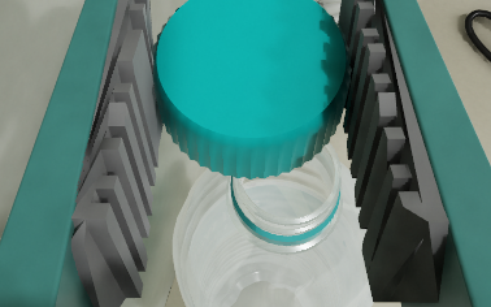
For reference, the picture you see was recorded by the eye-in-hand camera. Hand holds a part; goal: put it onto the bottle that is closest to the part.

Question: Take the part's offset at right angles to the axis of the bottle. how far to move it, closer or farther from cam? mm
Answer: farther, 6.9 mm
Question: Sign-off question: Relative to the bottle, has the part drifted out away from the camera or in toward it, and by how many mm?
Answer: In toward the camera, 6.9 mm
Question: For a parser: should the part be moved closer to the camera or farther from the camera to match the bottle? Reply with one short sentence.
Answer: It should be moved farther from the camera.
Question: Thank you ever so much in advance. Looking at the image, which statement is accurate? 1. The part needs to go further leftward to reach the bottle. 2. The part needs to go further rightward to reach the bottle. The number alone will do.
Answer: 2
